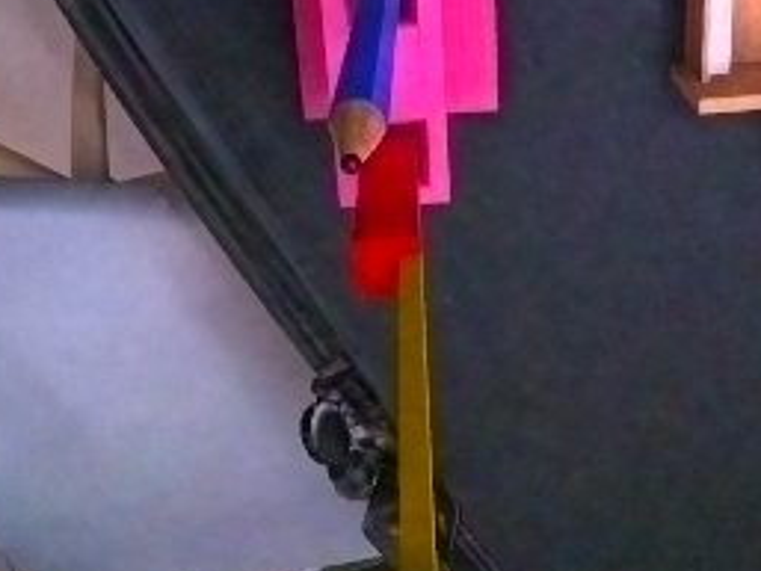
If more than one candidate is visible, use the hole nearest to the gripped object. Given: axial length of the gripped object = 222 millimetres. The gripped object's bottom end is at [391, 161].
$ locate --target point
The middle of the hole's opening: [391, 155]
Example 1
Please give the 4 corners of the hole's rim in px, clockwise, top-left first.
[351, 123], [425, 119], [429, 186], [357, 189]

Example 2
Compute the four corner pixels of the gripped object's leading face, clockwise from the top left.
[362, 139], [415, 135], [418, 183], [367, 186]

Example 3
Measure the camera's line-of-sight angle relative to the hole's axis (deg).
25°

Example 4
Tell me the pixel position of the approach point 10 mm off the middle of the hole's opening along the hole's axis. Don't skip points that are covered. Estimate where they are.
[390, 169]

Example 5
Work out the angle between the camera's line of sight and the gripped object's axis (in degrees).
24°

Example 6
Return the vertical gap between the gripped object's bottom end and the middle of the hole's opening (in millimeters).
11.6 mm

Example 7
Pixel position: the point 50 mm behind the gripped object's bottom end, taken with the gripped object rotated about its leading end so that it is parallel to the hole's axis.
[385, 251]

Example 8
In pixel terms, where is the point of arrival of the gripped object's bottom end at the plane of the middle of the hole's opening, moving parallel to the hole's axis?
[392, 145]

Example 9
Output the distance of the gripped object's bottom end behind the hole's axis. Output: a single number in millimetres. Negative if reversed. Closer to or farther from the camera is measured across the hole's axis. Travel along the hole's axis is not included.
-3.3

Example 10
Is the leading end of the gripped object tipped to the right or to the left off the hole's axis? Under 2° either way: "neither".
neither

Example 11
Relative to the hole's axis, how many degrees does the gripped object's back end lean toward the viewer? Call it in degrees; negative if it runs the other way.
1

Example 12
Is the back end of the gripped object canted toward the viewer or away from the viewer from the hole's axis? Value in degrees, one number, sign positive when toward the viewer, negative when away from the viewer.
1
